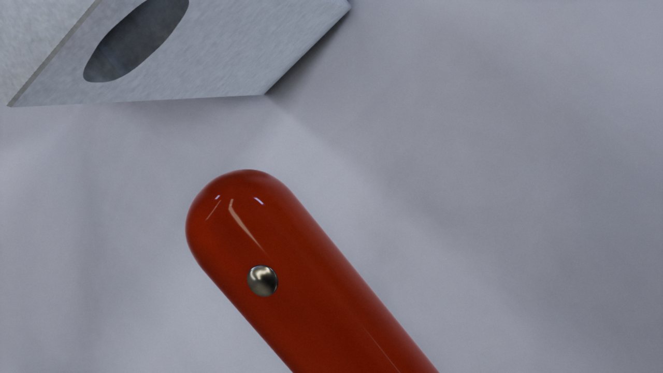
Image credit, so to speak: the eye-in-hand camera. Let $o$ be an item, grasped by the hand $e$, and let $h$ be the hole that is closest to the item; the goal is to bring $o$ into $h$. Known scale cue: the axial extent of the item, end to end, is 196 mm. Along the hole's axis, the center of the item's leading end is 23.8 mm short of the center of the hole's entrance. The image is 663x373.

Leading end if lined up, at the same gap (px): (232, 158)
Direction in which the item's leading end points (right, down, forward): [-0.65, -0.76, 0.03]
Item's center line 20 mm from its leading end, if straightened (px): (288, 286)
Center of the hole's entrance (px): (136, 39)
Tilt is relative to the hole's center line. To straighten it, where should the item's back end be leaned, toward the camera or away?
It should be leaned toward the camera.
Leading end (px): (207, 183)
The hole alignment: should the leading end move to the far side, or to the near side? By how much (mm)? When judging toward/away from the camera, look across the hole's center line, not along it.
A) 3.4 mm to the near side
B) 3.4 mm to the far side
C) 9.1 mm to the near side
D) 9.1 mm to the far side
A
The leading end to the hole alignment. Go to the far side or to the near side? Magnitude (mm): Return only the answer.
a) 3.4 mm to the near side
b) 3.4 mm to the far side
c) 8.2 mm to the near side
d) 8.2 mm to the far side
a
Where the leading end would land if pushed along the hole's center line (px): (115, 66)
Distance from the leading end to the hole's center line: 6.3 mm
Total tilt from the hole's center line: 5 degrees
